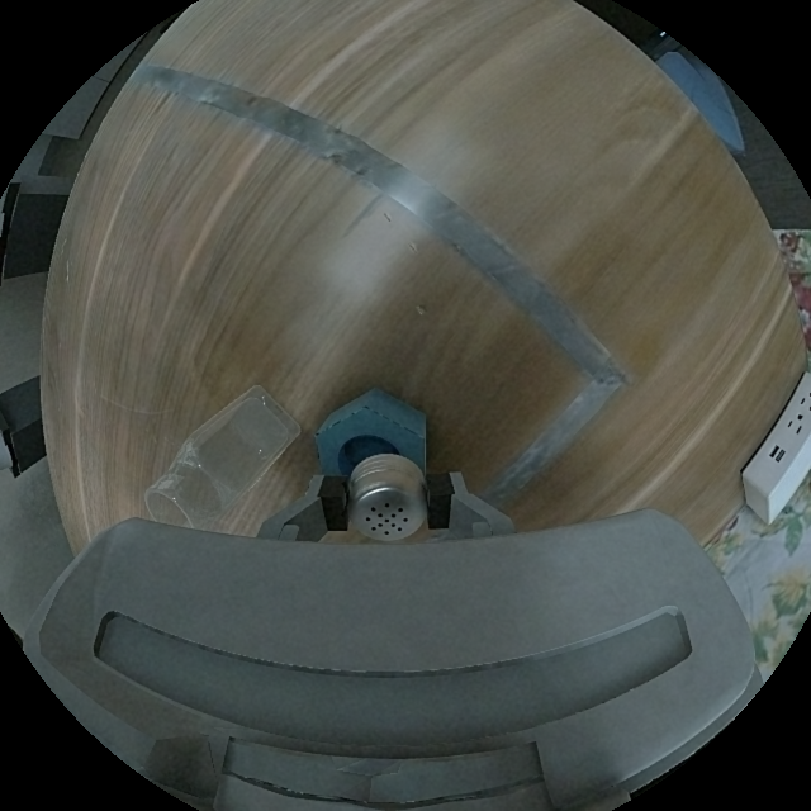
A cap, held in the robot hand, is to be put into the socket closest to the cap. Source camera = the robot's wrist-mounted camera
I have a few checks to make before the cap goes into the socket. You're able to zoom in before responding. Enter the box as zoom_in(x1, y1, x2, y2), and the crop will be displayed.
zoom_in(310, 380, 500, 570)
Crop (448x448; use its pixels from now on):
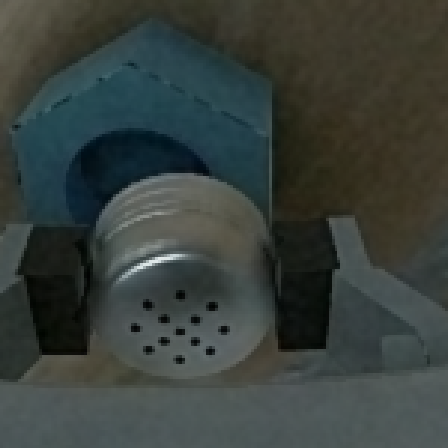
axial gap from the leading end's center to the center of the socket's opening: 21.6 mm
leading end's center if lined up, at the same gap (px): (120, 259)
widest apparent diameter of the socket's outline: 158 px
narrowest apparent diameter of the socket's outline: 129 px
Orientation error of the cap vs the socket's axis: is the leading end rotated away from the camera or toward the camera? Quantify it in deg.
away, 2.3 degrees
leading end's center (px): (181, 250)
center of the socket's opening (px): (140, 199)
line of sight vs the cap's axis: 35.8 degrees
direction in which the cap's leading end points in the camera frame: [-0.04, -0.36, 0.93]
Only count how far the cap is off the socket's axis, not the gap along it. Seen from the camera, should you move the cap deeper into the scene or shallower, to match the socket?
Deeper
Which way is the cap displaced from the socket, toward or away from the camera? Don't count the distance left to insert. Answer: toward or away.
toward
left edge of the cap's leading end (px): (94, 231)
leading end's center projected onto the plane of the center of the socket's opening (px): (194, 189)
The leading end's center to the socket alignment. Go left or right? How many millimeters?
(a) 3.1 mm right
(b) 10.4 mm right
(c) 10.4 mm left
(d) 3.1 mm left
c
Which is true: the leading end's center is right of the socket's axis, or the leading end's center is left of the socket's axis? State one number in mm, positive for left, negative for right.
-10.4
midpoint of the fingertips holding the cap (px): (181, 249)
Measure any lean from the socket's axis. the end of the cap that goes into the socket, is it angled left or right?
left
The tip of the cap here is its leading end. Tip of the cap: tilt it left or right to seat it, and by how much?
Right by 6.5°
